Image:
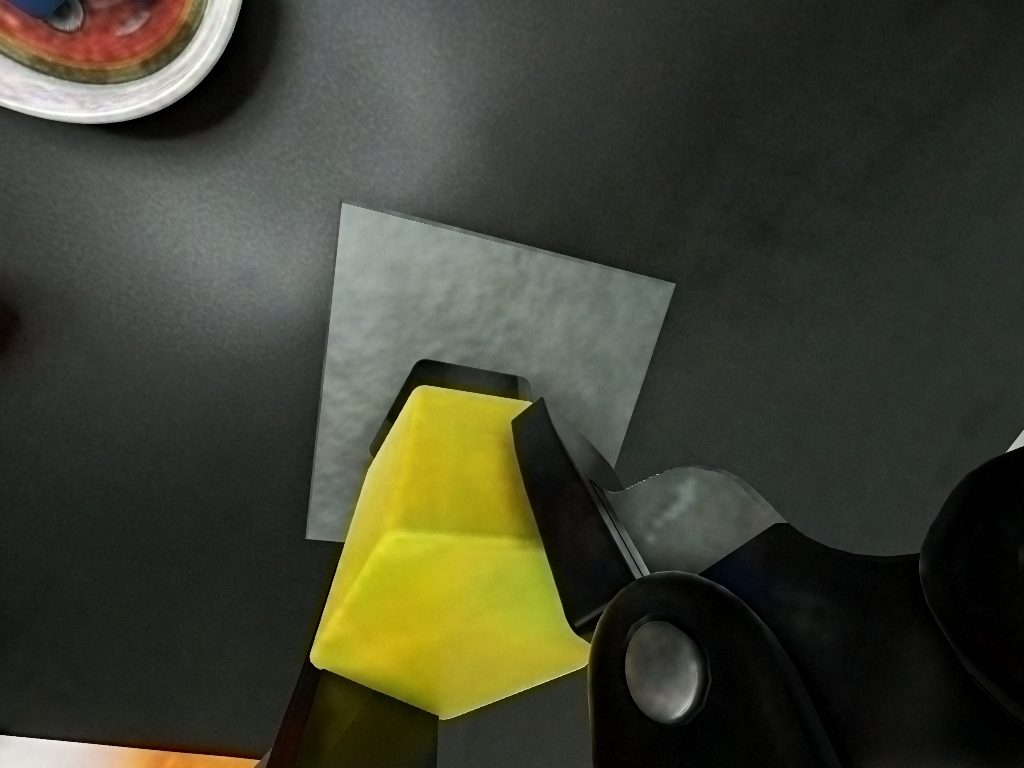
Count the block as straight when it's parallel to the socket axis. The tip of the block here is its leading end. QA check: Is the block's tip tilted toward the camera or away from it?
The tip is tilted 8° toward the camera.
